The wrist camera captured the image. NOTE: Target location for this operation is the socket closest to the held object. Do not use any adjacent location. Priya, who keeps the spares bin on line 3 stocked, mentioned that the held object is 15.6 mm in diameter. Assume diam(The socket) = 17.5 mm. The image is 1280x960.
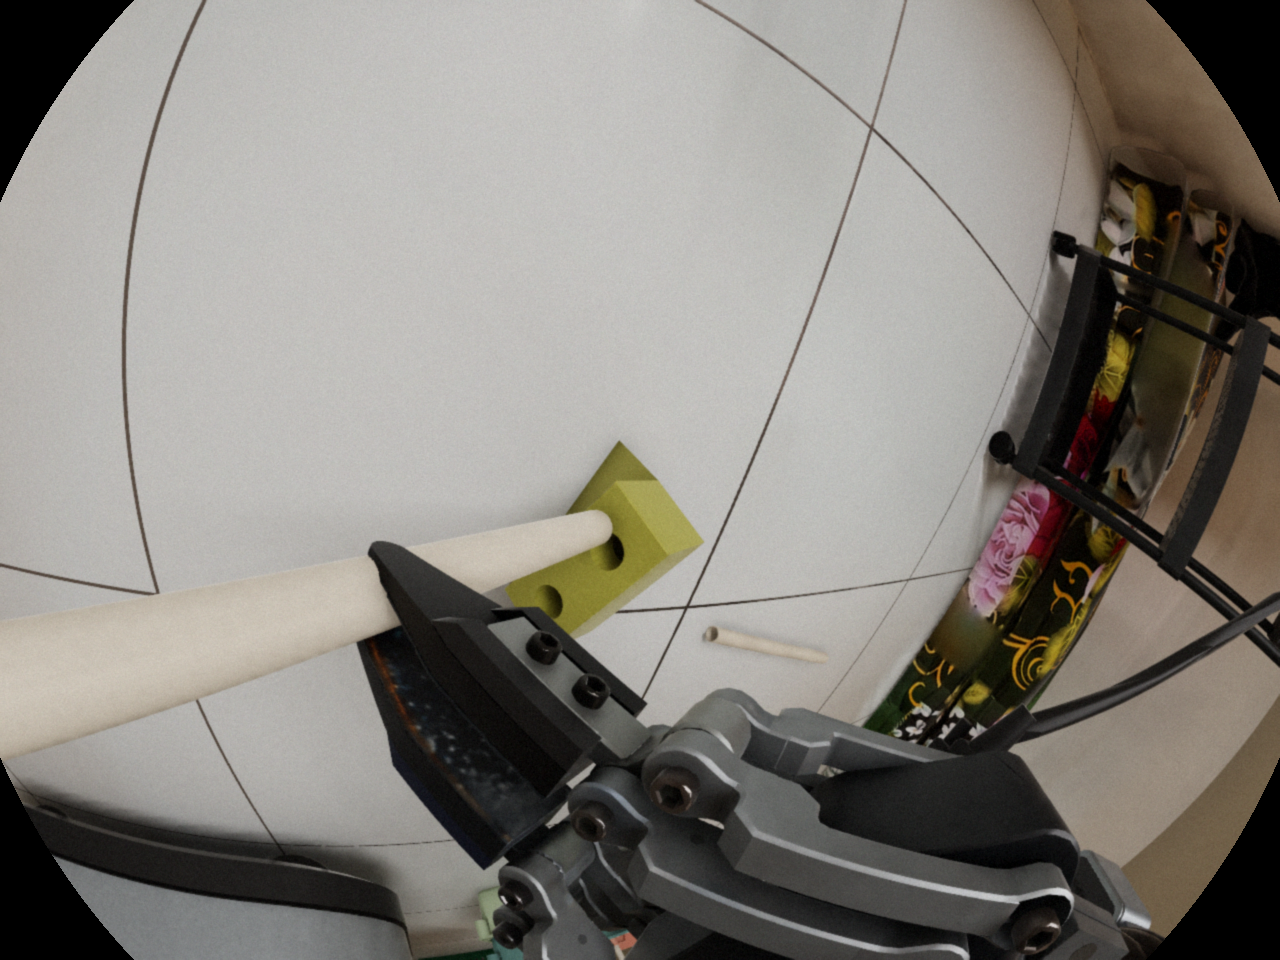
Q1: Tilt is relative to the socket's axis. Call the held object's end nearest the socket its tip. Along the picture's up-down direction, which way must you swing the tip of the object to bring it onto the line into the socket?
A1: Downward
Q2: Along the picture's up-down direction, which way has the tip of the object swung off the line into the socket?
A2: Upward
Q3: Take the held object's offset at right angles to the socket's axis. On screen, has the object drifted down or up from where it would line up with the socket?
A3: Up
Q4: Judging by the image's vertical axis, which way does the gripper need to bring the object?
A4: Down
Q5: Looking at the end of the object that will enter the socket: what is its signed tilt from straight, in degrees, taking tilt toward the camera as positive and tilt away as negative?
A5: -12°
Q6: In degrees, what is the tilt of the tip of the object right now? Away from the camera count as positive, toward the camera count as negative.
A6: +12°
